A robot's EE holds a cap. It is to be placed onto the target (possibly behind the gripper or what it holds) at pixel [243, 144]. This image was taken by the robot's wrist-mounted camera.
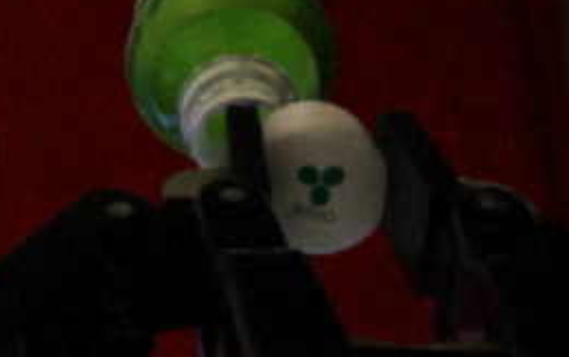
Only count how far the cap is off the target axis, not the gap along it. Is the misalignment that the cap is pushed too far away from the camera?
Yes

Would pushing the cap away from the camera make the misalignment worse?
Yes

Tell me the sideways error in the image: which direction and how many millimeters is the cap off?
Right, 13.8 mm

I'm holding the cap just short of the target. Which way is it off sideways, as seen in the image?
Right.

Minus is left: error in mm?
13.8 mm

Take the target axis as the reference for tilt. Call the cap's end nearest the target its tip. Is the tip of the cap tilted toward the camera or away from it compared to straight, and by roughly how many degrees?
Away from the camera, 6°

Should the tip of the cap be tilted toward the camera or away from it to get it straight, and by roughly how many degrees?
Toward the camera, 6°
